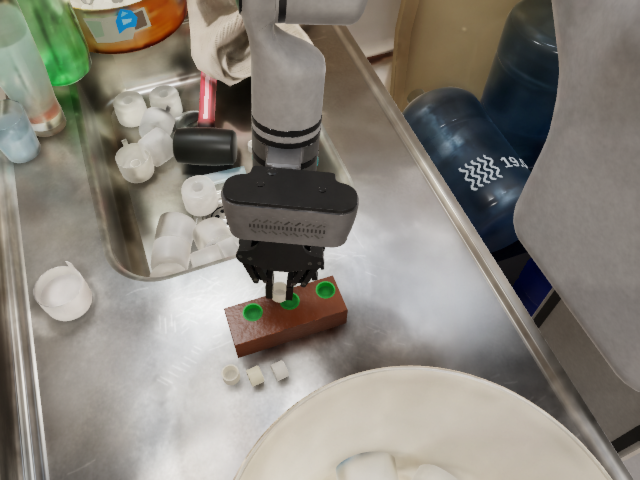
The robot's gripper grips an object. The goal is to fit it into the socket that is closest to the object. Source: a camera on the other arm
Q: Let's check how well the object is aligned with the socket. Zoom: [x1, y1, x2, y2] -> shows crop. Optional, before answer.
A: [230, 240, 330, 340]
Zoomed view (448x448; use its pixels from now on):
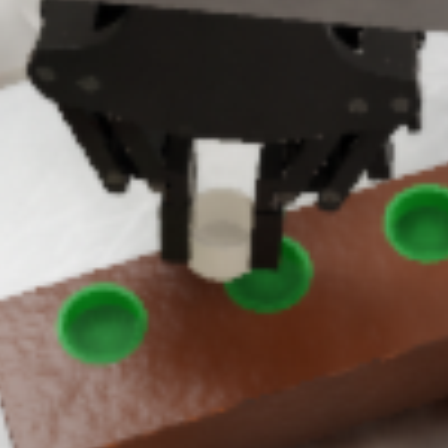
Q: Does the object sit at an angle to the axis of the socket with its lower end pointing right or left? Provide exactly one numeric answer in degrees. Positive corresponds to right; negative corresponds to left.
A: -4
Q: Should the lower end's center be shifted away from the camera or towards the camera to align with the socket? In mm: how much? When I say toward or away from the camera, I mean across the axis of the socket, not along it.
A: towards, 2 mm
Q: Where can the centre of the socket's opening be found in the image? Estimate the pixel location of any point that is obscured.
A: [267, 272]
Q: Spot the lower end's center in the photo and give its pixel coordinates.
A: [221, 251]
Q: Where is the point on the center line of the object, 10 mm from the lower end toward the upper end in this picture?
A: [222, 227]
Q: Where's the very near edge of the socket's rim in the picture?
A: [270, 307]
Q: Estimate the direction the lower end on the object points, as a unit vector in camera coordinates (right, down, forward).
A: [-0.07, 0.65, 0.75]
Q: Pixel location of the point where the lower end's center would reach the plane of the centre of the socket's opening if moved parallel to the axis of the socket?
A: [223, 271]
